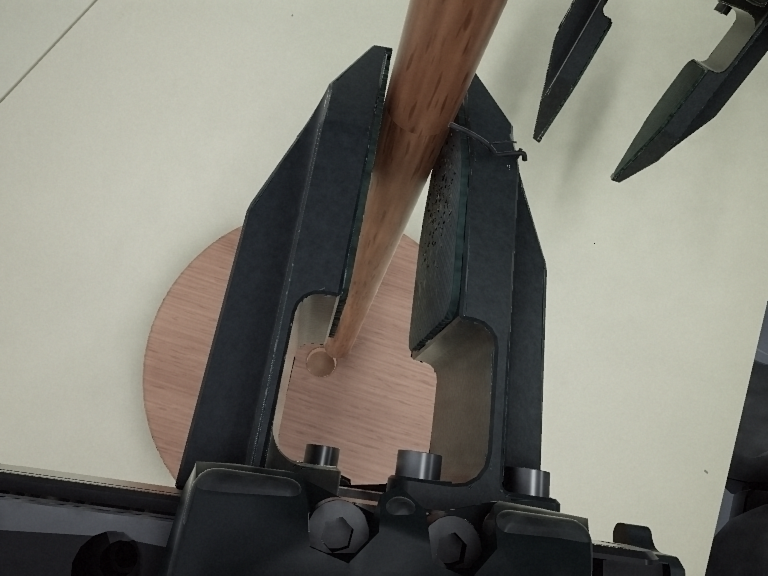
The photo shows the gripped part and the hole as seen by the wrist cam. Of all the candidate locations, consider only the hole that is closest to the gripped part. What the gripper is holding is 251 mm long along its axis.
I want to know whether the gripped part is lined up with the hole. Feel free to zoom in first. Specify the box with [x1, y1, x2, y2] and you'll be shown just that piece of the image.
[280, 280, 400, 400]
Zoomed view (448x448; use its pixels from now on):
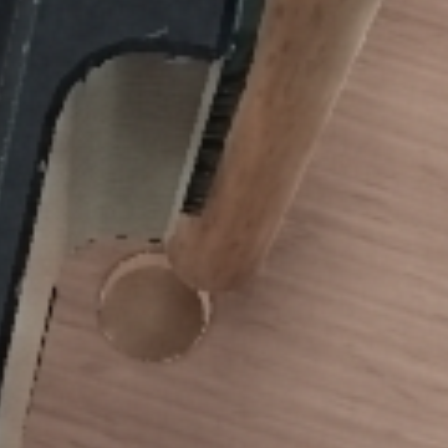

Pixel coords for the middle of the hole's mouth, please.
(155, 305)

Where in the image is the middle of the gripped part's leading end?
(215, 244)

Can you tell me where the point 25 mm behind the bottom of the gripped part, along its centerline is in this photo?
(237, 181)

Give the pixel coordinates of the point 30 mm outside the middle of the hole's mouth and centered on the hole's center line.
(165, 259)

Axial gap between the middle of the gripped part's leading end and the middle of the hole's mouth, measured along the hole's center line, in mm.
Hard to tell when looking along the axis: roughly 0 to 4 mm. A look from the side would help.

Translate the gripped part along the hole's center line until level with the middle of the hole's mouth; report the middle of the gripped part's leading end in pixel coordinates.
(214, 246)

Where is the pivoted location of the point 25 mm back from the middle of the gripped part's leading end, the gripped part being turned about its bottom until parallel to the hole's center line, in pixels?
(231, 199)

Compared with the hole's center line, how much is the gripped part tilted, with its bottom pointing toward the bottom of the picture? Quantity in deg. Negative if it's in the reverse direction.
4.5

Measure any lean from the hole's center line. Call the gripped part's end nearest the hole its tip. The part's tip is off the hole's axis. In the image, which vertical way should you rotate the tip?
Up

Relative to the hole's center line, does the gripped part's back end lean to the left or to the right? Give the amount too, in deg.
1.4° right

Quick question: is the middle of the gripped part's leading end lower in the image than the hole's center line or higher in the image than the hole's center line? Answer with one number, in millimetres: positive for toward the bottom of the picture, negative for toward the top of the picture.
-7

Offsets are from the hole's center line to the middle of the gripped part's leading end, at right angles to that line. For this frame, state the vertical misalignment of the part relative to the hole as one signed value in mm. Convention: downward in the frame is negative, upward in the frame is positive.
+7 mm

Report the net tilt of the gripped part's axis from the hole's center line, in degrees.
4.7
